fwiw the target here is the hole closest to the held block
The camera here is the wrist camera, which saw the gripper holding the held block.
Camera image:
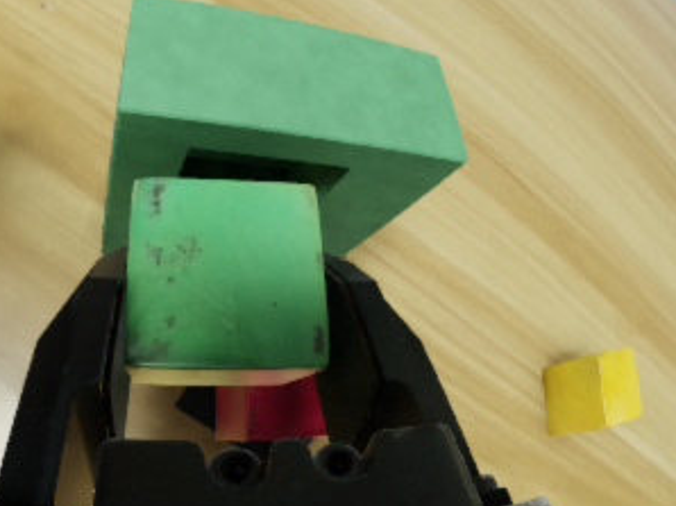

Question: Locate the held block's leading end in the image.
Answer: (216, 216)
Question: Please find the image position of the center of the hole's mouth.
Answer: (249, 195)
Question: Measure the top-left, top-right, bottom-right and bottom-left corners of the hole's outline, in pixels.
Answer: (188, 147), (352, 168), (292, 229), (161, 218)
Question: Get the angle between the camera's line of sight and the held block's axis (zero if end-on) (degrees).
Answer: 66 deg
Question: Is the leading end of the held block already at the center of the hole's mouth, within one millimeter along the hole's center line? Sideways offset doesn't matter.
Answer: no
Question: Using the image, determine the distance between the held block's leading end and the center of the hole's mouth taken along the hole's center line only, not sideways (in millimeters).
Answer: 14.2 mm
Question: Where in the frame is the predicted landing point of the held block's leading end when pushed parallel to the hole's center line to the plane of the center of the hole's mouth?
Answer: (216, 165)
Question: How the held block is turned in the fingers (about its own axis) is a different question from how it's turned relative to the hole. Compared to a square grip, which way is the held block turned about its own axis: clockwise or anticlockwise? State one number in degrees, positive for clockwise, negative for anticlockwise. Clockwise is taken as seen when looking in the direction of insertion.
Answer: 2
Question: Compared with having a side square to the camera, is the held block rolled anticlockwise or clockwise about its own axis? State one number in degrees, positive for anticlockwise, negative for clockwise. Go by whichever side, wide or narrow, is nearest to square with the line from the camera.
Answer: -7
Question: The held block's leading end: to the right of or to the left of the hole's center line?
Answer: left
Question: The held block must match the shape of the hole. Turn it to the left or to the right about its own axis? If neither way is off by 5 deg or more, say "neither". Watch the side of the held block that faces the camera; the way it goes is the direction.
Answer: right
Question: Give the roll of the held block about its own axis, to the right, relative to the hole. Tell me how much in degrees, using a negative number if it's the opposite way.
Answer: -8
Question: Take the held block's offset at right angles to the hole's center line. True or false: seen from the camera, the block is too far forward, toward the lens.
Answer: True
